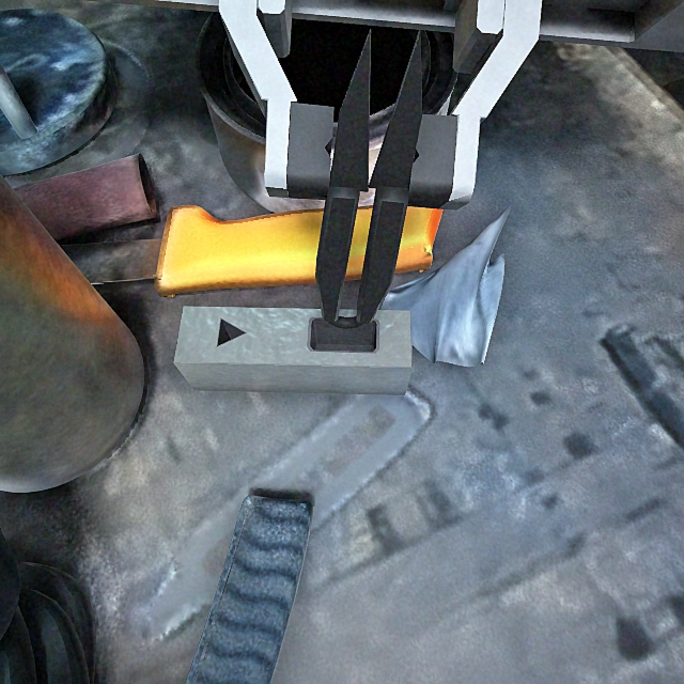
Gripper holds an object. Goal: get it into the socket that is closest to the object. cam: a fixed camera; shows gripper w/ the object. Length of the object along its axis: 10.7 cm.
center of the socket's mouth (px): (343, 335)
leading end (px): (345, 325)
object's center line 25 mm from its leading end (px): (351, 287)
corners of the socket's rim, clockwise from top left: (311, 318), (376, 319), (376, 351), (309, 350)
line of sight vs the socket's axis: 26°
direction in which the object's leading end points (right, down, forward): [-0.07, 0.42, 0.90]
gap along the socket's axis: 0.0029 m
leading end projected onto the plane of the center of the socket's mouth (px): (345, 329)
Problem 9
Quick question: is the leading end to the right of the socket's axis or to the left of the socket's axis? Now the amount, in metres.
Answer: 0.0006 m right
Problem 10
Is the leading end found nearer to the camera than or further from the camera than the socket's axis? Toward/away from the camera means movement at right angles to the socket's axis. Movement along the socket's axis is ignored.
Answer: further
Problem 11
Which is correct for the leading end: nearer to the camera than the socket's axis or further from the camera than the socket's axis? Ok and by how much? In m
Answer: 0.0022 m further
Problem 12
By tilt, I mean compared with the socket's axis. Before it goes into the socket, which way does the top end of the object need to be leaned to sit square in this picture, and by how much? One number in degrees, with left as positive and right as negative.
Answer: 5°
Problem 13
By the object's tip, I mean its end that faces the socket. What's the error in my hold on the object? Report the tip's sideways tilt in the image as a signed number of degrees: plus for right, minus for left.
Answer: -5°
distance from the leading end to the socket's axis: 0.0023 m
